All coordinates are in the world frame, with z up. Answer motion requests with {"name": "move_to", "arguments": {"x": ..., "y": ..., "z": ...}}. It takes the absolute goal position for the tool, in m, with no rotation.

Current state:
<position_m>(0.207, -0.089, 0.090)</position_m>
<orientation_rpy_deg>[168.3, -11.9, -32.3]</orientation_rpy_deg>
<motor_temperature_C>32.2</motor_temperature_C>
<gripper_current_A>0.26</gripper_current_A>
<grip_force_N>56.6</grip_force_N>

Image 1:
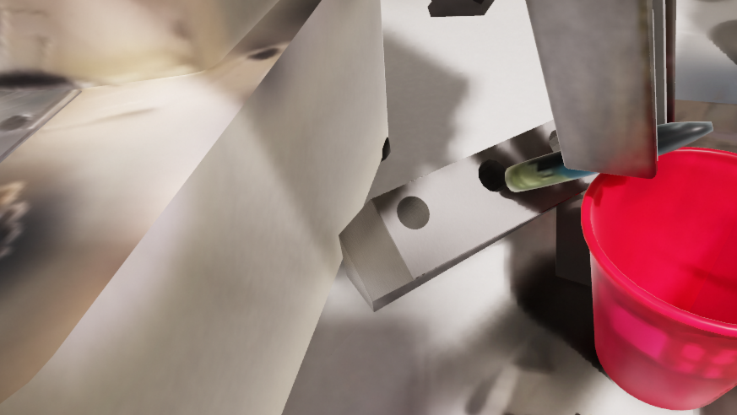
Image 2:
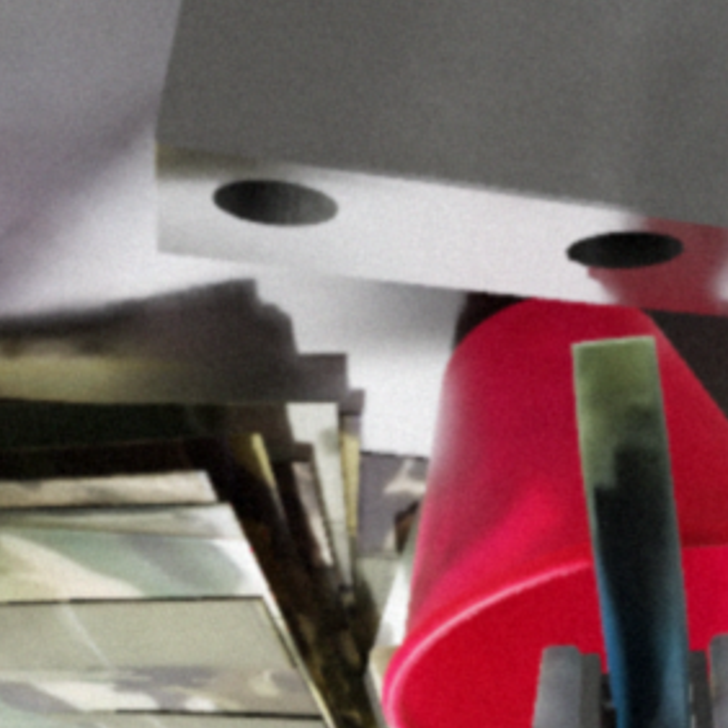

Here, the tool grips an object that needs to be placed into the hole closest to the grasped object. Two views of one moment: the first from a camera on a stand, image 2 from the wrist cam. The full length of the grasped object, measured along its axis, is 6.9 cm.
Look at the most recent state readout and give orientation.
[168.3, -11.9, -32.3]
